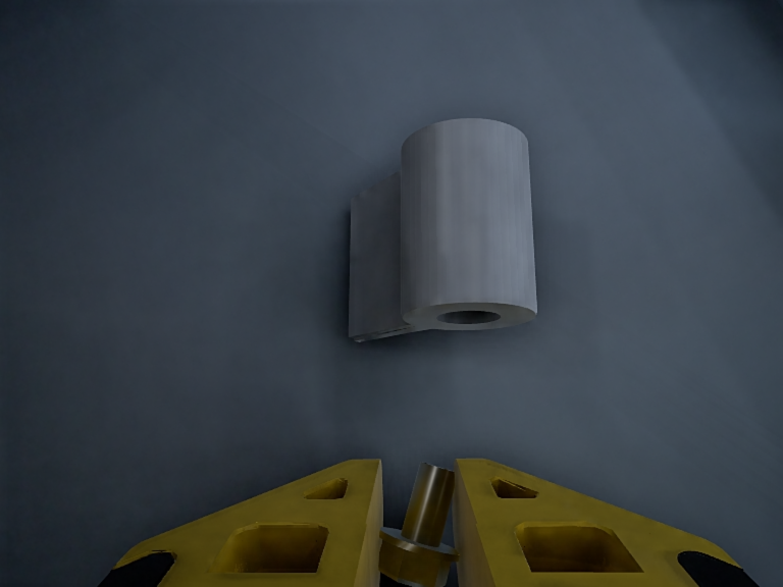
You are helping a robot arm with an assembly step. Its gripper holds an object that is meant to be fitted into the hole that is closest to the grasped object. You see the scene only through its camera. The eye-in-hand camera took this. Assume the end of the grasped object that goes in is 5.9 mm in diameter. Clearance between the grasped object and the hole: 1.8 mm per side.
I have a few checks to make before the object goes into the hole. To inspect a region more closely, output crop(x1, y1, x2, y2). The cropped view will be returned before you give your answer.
crop(260, 117, 730, 587)
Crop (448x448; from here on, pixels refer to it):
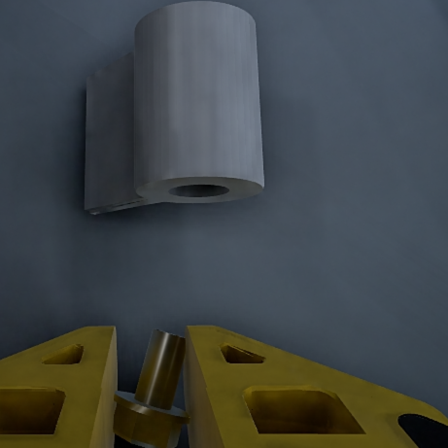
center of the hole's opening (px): (198, 191)
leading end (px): (170, 333)
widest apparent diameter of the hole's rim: 61 px
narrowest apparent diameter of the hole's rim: 13 px
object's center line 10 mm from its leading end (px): (154, 397)
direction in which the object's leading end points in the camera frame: [0.28, -0.93, 0.22]
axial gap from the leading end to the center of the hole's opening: 0.0217 m
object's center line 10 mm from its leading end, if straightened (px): (171, 400)
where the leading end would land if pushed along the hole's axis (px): (168, 201)

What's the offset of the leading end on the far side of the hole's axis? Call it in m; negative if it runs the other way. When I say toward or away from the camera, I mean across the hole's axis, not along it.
+0.0075

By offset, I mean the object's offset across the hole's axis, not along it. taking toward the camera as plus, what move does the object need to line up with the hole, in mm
+7.5 mm

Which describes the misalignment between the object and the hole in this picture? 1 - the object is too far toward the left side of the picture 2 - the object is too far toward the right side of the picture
1

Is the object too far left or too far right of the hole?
left

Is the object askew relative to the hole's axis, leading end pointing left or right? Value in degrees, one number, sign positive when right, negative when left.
+16.0

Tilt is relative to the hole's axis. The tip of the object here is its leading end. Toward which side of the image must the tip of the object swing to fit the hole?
Left
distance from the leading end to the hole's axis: 0.0090 m
